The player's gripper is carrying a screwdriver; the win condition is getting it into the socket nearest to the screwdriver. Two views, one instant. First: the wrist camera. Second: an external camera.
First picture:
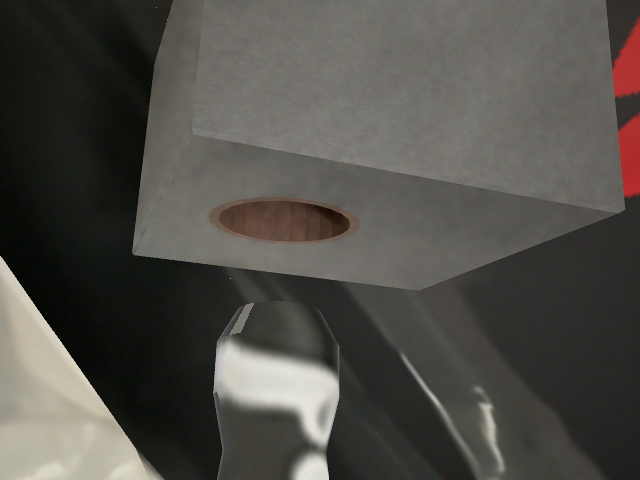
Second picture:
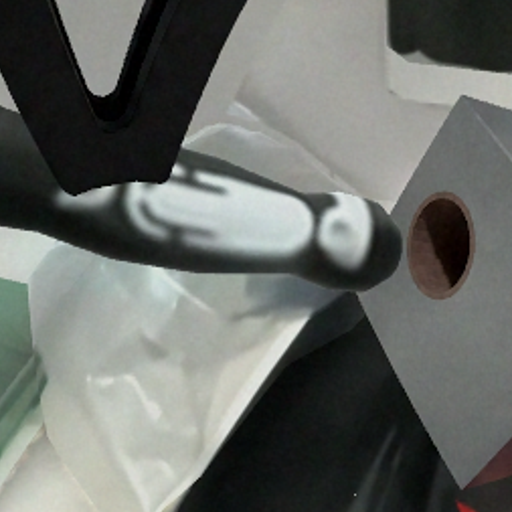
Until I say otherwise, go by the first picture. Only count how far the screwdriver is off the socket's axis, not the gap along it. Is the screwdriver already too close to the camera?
No

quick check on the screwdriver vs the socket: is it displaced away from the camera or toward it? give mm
away from the camera, 2 mm

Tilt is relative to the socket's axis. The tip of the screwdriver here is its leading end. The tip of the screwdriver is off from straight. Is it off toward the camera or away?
away

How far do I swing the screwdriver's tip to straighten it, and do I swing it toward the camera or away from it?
6°, toward the camera
